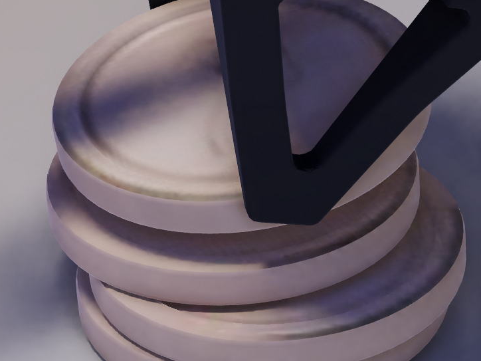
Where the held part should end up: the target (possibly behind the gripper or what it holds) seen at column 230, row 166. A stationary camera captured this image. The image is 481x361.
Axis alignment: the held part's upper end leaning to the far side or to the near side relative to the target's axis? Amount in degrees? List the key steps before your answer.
If it were straight, the held part would be seen about 59° from end-on
It's seen about 55° from end-on
Its upper end leans 59 - 55 = 4° to the near side, so its bottom points to the far side
=> near side, 4°
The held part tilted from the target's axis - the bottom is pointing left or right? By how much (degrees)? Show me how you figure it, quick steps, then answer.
Bottom at (242, 119)
10 mm back along its center line: (236, 80)
If it were straight, that would be at (240, 78)
The difference has a component of 3.7 px left
At about 4.82 px/mm, that's 3.7 / 4.82 = 0.8 mm
Its upper end leans asin(0.8 / 10) = 5° that way, so its bottom points right
=> right, 5°
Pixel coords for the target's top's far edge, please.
(224, 74)
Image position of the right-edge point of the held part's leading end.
(431, 94)
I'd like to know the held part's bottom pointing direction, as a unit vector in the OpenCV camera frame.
[0.17, 0.83, 0.53]
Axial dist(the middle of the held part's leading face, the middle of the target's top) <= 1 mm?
no
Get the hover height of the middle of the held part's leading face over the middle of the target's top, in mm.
10.7 mm
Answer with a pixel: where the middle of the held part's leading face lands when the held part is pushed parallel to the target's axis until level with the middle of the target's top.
(246, 163)
